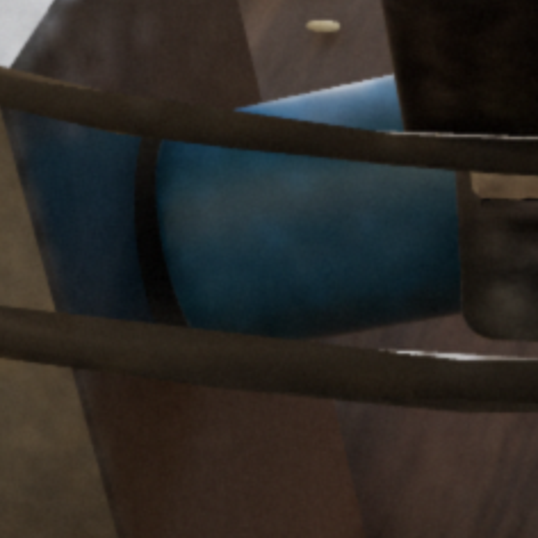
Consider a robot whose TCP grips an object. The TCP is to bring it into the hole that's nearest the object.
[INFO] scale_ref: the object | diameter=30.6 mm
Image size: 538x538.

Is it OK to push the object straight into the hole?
No. Tilt the object's rear end 7 degrees toward the bottom of the picture, pivoting on its leading end. Shift the object 2.1 mm toward the top of the picture. Then guide it straight in.
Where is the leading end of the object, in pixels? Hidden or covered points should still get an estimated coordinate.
(197, 240)
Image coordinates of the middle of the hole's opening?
(177, 224)
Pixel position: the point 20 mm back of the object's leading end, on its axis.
(347, 211)
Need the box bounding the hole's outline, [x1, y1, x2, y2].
[134, 98, 218, 349]
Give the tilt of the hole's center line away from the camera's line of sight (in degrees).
71 degrees
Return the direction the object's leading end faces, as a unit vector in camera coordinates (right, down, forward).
[-0.89, 0.22, 0.39]
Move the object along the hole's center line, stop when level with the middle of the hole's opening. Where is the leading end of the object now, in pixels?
(179, 241)
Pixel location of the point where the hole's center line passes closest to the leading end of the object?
(195, 223)
